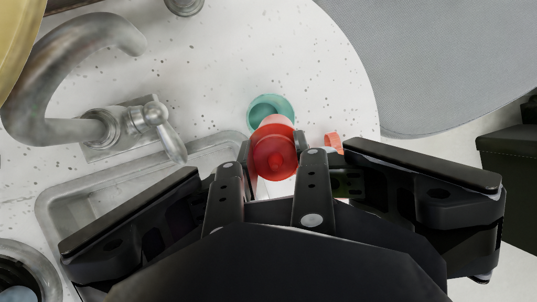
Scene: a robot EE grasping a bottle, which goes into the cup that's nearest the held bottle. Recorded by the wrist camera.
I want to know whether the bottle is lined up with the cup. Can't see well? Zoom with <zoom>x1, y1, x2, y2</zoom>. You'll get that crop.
<zoom>230, 50, 350, 170</zoom>
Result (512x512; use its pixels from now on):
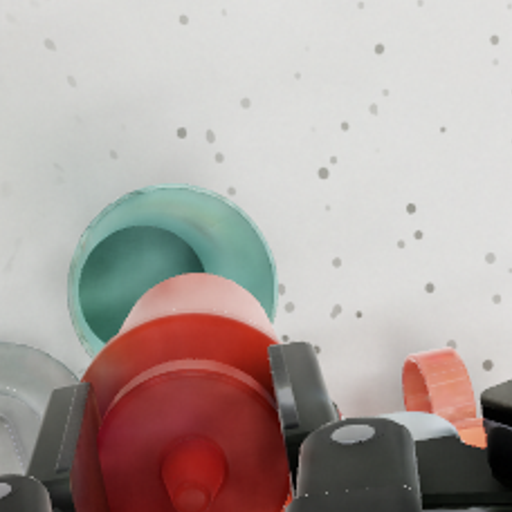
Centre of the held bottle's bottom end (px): [197, 348]
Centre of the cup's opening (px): [174, 290]
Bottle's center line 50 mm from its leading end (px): [195, 402]
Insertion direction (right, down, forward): [-0.12, -0.11, 0.99]
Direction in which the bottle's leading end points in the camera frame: [0.03, -0.25, 0.97]
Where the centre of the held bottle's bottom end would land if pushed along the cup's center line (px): [178, 342]
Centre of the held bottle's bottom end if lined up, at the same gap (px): [192, 290]
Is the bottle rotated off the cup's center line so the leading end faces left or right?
Right
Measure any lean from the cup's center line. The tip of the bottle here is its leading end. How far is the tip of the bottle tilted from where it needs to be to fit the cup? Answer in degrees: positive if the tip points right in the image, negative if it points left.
+9°
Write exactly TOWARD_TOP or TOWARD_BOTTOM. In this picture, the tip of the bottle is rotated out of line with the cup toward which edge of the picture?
TOWARD_TOP
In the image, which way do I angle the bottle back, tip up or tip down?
Tip down
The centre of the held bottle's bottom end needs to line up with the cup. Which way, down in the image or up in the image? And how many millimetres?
Up, 11.7 mm
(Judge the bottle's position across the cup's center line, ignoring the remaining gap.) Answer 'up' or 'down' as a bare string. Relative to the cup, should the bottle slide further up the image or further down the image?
up
